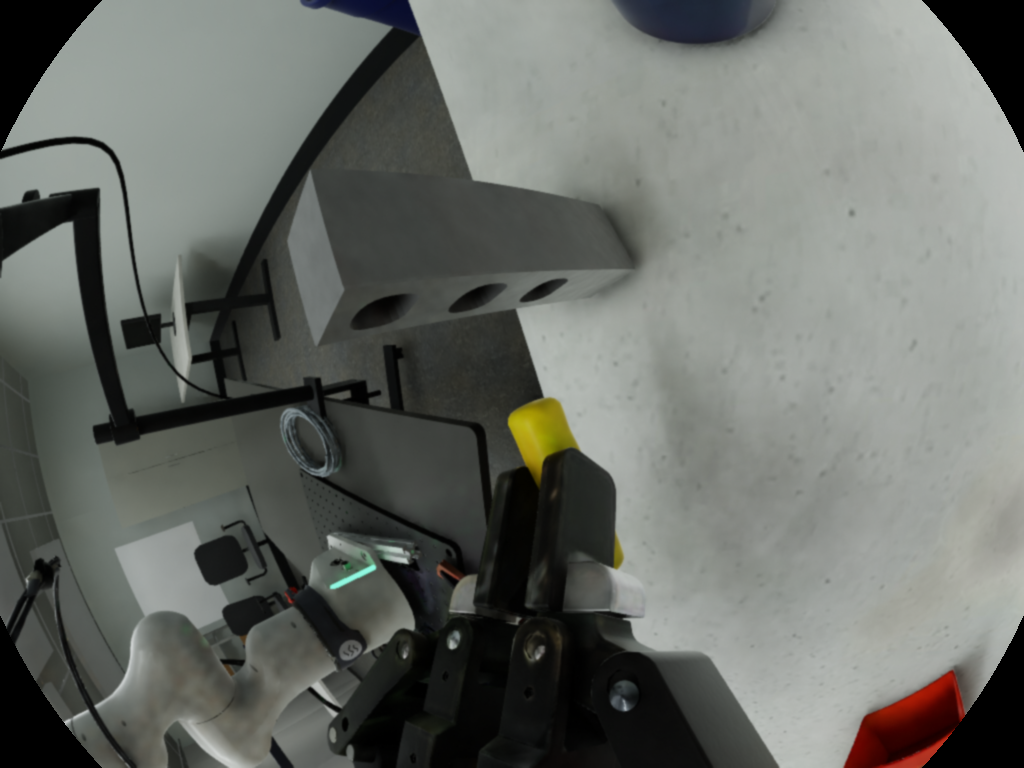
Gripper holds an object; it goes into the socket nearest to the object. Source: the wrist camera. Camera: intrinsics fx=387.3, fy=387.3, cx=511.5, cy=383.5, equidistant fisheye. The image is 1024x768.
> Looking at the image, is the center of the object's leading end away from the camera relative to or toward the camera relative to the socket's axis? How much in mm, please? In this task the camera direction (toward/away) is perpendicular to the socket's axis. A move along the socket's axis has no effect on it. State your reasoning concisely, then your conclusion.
Leading end at (529, 403), socket at (478, 298)
Gap along the axis ≈ 29.7 mm
Pushed straight in, it lands at (482, 300)
Its miss has a component of 4.1 px away from the camera
Scale that way ≈ 1.17 px/mm
Offset = 4.1 / 1.17 = 3.5 mm
Final answer: Away, 3.5 mm

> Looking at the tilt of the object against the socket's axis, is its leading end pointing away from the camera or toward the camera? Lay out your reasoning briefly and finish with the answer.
If it were straight, the object would be seen about 89° from end-on
It's seen about 94° from end-on
Its tail end leans 94 - 89 = 5° away from the camera, so its leading end points toward the camera
Final answer: Toward

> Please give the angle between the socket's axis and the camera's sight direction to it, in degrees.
72 degrees
